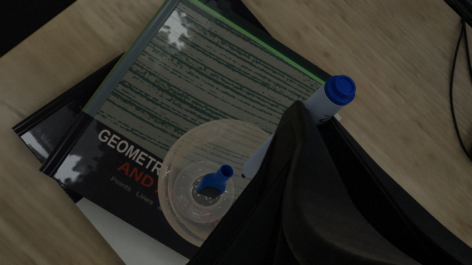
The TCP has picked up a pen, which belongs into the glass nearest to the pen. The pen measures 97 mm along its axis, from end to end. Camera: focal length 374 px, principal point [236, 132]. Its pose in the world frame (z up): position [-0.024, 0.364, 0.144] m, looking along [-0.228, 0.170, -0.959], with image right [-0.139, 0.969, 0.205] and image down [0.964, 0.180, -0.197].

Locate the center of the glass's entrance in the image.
[230, 181]

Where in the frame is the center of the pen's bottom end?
[243, 175]

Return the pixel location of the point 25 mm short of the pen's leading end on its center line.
[260, 160]

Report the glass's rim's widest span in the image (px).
123

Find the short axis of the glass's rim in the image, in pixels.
119

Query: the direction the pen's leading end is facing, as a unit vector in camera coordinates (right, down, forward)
[-0.31, 0.39, 0.86]

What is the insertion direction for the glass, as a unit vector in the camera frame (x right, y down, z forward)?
[-0.21, 0.20, 0.96]

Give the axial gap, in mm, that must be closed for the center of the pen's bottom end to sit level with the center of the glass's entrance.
Can't tell exactly when looking along the axis: roughly 11 to 35 mm. A side view would settle it.

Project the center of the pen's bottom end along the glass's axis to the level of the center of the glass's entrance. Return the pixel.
[232, 180]

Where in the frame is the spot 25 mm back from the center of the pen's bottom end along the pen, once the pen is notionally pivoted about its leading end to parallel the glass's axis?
[255, 171]

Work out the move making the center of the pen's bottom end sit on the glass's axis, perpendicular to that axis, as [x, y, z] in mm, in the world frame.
[1.2, -0.8, 0.0]

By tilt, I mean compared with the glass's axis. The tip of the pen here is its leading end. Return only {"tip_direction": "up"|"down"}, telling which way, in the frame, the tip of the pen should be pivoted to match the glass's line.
{"tip_direction": "up"}

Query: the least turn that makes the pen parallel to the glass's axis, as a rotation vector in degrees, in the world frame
[5, 13, 0]

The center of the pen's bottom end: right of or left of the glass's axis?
right

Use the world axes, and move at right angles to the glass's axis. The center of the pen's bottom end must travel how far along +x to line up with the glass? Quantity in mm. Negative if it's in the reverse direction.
1.2

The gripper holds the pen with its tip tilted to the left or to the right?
The tip is tilted to the left.

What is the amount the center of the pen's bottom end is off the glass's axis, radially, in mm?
1.5
